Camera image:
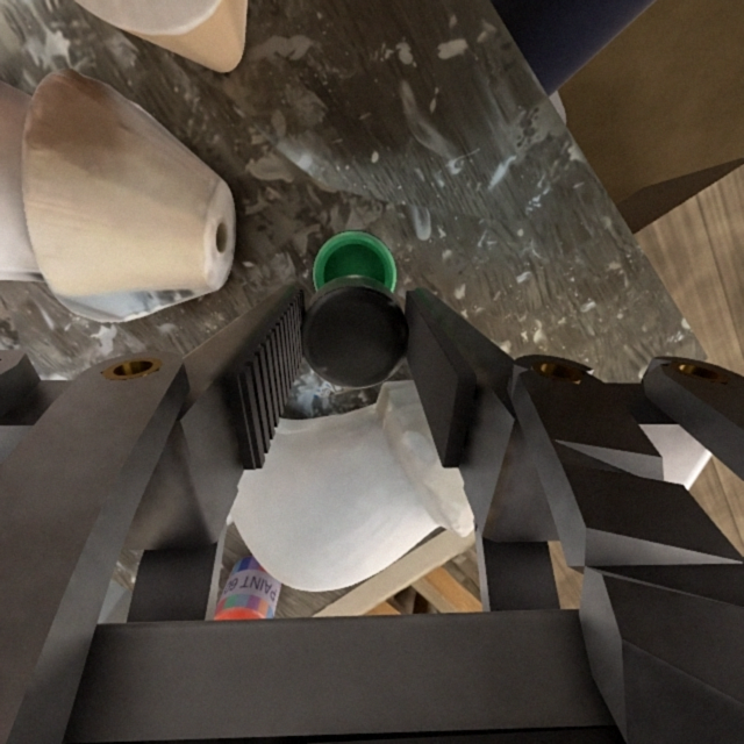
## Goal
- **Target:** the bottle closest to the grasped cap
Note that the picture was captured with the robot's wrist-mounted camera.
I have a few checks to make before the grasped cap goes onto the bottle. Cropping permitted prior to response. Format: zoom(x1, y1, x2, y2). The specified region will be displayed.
zoom(210, 230, 490, 510)
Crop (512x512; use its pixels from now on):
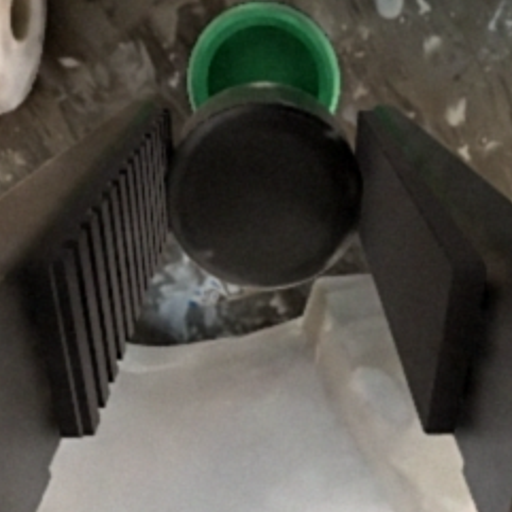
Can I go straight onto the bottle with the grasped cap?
Not yet. Tilt the grasped cap's rear end 10° up in the image, pivoting on its leading end. Move the grasped cap 16.6 mm up in the image. Then slide it straight on.
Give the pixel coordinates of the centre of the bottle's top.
(262, 86)
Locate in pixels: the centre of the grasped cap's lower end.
(263, 173)
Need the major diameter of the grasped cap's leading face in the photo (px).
179 px
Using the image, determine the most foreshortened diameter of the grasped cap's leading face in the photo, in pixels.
170 px
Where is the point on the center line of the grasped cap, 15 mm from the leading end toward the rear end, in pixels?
(264, 201)
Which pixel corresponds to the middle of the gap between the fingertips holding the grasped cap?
(265, 161)
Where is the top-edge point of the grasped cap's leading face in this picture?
(262, 81)
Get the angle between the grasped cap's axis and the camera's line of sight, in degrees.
19°
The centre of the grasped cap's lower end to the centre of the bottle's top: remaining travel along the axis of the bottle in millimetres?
Can't tell exactly when looking along the axis: about 0 to 12 mm. A side view would help.
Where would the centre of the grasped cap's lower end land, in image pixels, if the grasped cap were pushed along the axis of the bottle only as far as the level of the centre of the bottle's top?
(264, 170)
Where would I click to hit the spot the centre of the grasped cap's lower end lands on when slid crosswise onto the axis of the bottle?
(262, 86)
